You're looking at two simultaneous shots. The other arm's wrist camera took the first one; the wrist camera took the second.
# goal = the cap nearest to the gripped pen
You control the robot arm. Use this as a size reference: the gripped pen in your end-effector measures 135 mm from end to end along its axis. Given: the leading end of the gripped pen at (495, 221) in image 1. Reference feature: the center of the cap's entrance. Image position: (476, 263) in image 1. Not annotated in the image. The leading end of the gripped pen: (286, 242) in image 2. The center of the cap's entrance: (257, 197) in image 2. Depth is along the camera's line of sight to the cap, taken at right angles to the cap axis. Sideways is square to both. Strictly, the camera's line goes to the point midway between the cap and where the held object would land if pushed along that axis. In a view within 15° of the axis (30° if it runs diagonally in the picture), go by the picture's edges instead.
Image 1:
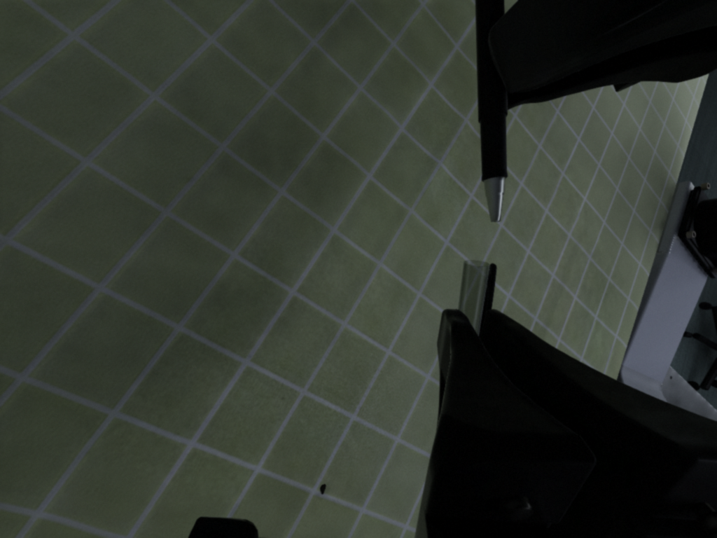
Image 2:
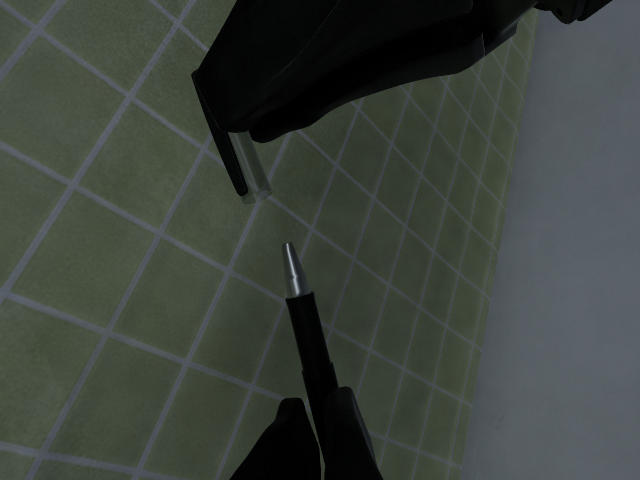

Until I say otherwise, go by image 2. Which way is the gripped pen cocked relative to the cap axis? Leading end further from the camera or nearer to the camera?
Nearer
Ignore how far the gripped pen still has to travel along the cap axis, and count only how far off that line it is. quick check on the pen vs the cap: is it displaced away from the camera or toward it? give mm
toward the camera, 4.7 mm
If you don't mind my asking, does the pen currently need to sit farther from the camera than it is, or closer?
farther
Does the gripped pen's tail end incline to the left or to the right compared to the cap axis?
Left
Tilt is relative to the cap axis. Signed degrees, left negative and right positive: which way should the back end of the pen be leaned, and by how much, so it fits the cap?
+8°
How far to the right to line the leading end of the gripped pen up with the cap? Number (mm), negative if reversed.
-2.9
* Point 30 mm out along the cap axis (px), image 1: (487, 185)
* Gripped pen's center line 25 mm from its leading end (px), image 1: (493, 152)
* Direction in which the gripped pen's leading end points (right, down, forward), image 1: [0.07, 0.99, 0.08]
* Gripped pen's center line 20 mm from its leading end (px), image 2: (303, 310)
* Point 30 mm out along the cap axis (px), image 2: (293, 289)
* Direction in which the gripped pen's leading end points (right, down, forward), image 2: [-0.24, -0.97, 0.00]
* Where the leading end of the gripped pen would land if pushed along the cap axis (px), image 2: (265, 189)
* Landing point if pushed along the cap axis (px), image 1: (488, 266)
